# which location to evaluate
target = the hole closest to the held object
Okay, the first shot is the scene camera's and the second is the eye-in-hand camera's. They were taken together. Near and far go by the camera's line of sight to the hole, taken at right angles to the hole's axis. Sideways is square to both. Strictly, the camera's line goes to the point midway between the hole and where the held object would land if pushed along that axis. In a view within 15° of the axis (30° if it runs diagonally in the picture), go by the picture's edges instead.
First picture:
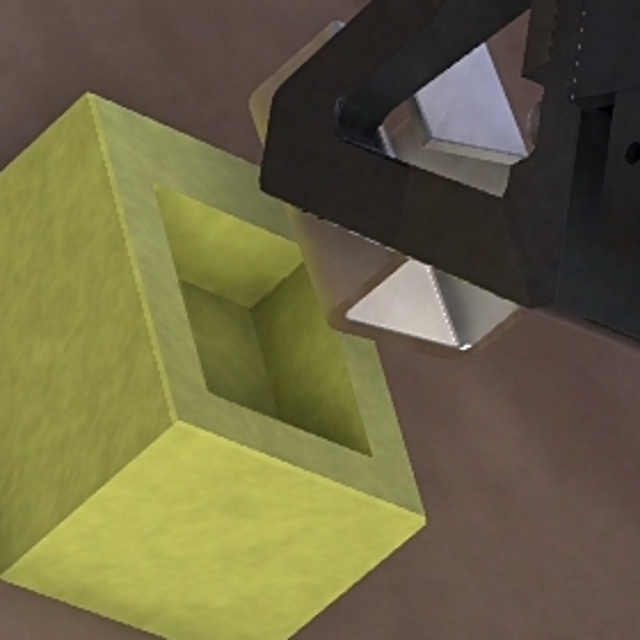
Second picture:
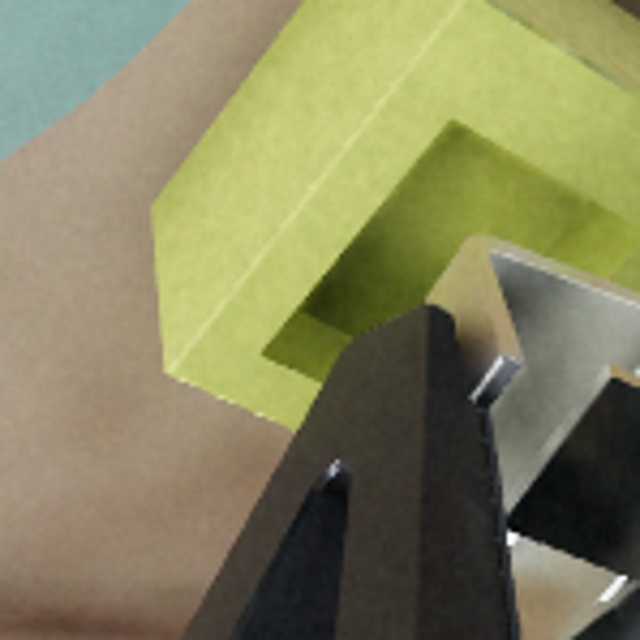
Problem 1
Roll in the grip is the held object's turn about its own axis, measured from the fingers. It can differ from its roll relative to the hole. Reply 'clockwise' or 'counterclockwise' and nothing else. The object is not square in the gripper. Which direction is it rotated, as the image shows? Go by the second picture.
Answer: counterclockwise
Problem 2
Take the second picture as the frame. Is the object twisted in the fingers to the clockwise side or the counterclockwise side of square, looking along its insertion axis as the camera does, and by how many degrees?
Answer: the counterclockwise side, 7 degrees
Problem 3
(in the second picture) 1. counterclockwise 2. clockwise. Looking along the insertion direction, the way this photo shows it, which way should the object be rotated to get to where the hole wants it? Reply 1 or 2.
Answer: 2
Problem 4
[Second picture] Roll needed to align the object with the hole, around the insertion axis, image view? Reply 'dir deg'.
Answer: cw 8
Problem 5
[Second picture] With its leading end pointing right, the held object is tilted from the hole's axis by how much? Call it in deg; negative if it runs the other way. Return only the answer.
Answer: 2
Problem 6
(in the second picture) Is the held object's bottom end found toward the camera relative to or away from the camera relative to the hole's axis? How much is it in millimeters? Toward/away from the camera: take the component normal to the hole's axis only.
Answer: toward, 1 mm
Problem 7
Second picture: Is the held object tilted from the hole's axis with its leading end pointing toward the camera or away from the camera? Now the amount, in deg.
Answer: toward, 1°
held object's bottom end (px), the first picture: [349, 236]
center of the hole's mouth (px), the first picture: [262, 319]
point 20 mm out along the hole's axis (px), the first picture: [373, 221]
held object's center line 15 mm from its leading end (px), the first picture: [434, 164]
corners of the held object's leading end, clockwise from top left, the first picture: [239, 107], [380, 149], [460, 365], [318, 327]
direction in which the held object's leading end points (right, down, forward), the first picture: [-0.66, 0.56, 0.51]
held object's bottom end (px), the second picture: [489, 393]
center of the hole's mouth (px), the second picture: [454, 294]
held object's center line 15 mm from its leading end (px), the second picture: [524, 509]
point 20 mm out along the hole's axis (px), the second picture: [501, 421]
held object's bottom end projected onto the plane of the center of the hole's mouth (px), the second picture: [451, 290]
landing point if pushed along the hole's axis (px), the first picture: [258, 317]
